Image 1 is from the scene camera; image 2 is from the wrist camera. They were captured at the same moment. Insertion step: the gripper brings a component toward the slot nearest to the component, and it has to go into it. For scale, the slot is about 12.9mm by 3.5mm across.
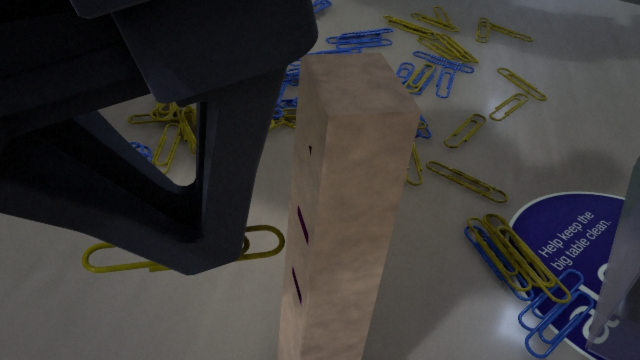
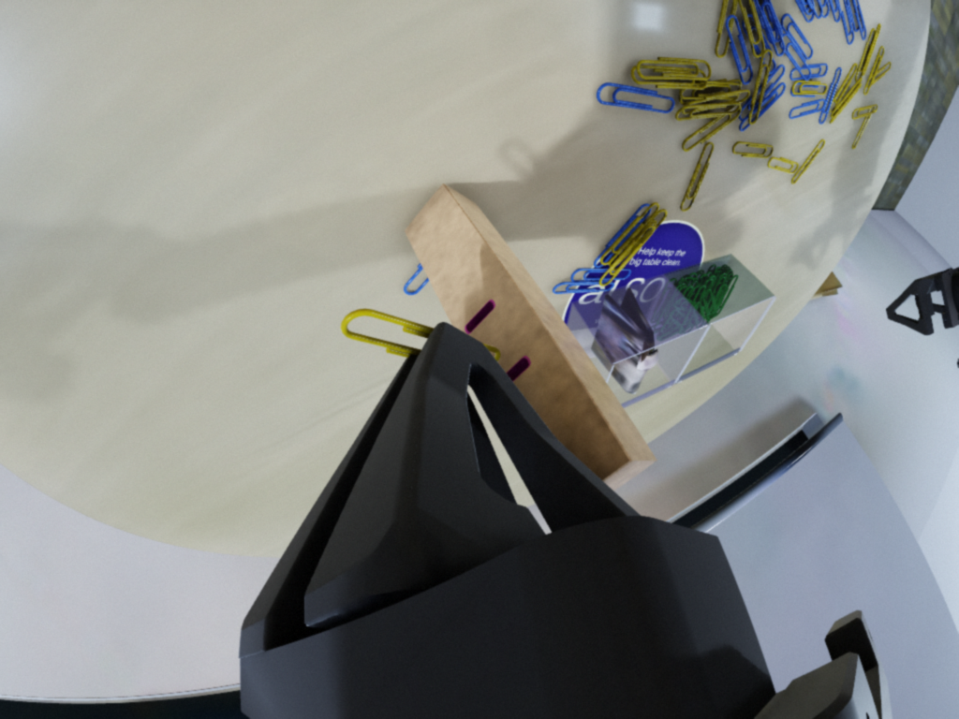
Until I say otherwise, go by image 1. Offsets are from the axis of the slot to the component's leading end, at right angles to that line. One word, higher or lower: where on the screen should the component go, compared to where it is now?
higher
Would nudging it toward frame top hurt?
No
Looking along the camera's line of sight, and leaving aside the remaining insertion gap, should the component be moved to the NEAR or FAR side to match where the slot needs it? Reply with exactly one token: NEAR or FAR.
NEAR
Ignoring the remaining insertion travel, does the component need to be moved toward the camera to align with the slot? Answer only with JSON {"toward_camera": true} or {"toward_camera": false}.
{"toward_camera": true}
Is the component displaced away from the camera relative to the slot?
Yes
